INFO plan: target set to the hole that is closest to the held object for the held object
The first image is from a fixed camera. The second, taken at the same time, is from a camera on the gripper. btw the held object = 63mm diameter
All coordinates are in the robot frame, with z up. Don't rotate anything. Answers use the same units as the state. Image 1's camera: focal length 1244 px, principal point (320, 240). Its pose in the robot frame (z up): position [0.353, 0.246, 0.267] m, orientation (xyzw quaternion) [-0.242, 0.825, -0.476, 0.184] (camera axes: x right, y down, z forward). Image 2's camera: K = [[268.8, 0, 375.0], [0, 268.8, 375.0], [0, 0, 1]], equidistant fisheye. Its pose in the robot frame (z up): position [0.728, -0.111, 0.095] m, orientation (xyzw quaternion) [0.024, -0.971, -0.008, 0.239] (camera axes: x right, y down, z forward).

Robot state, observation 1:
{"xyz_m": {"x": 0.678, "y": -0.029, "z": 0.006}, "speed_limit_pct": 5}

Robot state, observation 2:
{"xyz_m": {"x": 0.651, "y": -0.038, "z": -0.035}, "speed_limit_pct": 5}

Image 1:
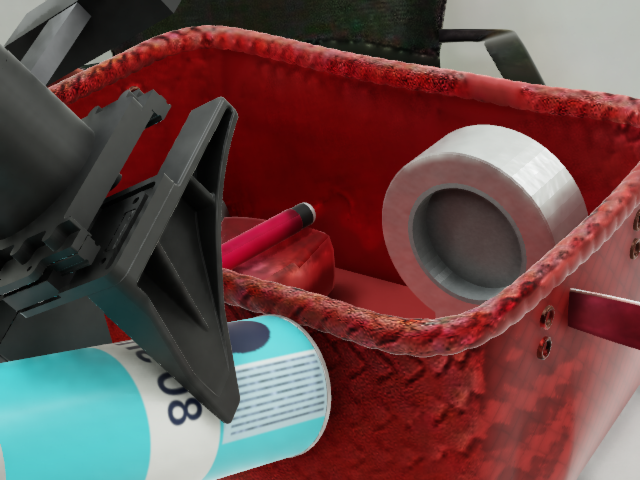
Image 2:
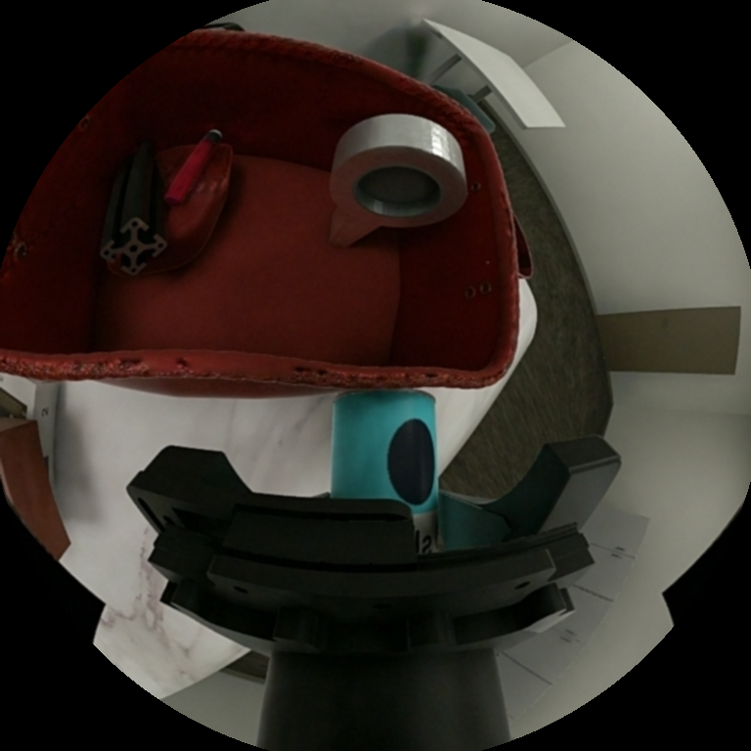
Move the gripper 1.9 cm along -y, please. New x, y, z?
{"x": 0.651, "y": -0.057, "z": -0.035}
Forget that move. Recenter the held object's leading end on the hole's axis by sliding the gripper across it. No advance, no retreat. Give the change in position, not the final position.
{"x": -0.007, "y": 0.000, "z": -0.005}
